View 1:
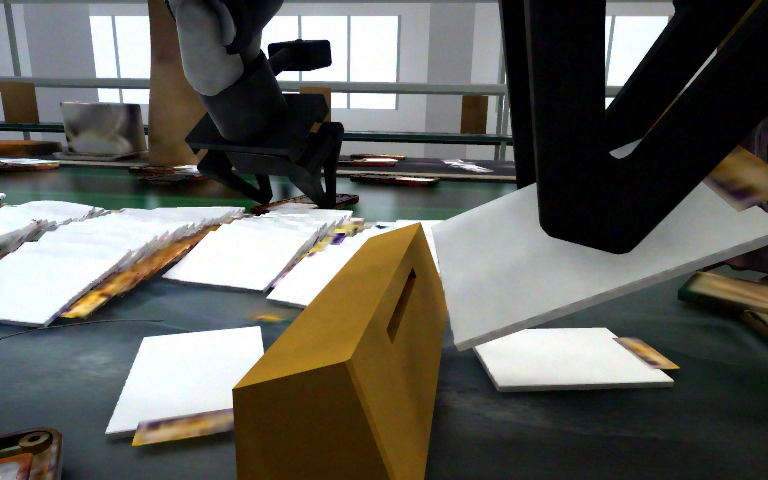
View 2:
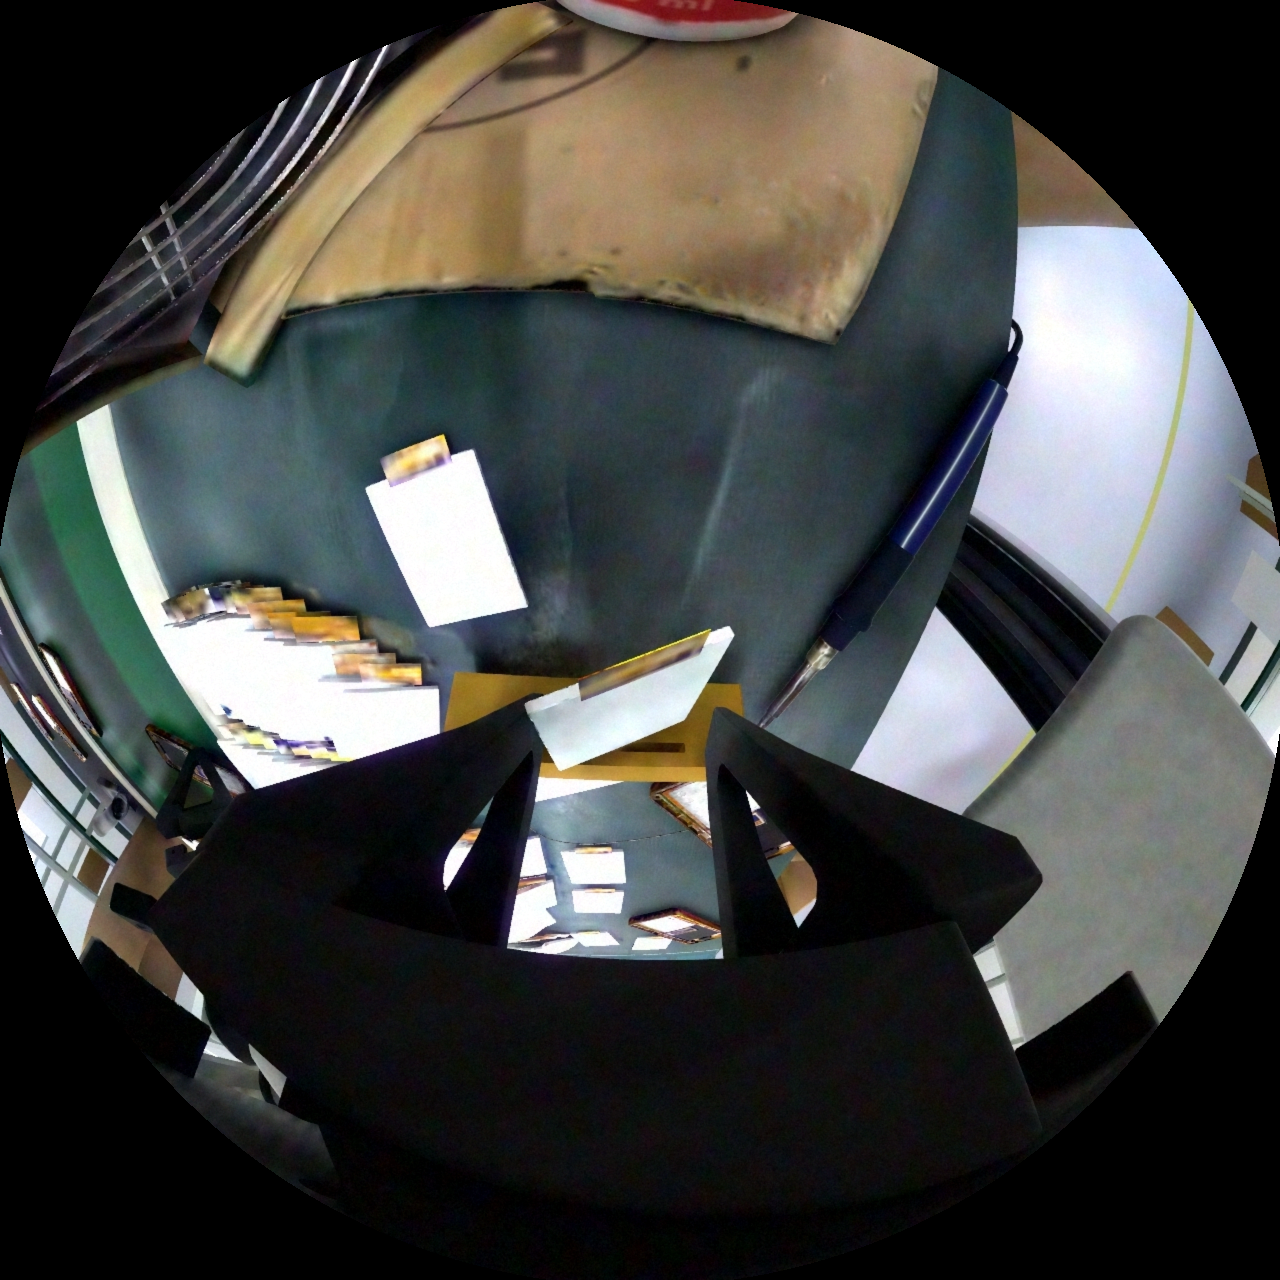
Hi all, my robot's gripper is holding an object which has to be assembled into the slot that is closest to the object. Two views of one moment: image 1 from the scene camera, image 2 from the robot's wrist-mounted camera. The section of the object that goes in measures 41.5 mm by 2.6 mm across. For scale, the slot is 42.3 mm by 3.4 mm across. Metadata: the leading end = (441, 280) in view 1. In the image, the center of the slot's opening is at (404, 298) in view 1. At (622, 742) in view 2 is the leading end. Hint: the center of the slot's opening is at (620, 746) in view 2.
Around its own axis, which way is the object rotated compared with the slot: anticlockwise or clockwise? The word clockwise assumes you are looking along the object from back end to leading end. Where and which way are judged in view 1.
anticlockwise
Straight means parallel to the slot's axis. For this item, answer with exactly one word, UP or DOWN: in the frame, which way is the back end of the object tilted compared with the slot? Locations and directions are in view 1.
UP
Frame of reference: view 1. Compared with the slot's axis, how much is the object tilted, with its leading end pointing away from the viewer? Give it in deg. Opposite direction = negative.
1.2
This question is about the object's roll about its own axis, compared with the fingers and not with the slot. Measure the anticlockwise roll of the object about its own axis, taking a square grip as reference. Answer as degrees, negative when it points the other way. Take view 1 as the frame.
27.0
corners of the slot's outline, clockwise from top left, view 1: (412, 266), (416, 277), (391, 345), (386, 329)
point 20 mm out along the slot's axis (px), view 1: (488, 275)
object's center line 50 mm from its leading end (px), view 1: (671, 191)
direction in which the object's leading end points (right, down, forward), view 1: [-0.89, 0.38, 0.25]
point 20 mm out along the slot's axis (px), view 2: (624, 724)
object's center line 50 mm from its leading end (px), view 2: (635, 685)
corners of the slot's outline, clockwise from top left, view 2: (555, 738), (685, 742), (685, 752), (554, 748)
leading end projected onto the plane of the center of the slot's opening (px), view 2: (620, 752)
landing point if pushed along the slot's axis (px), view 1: (401, 291)
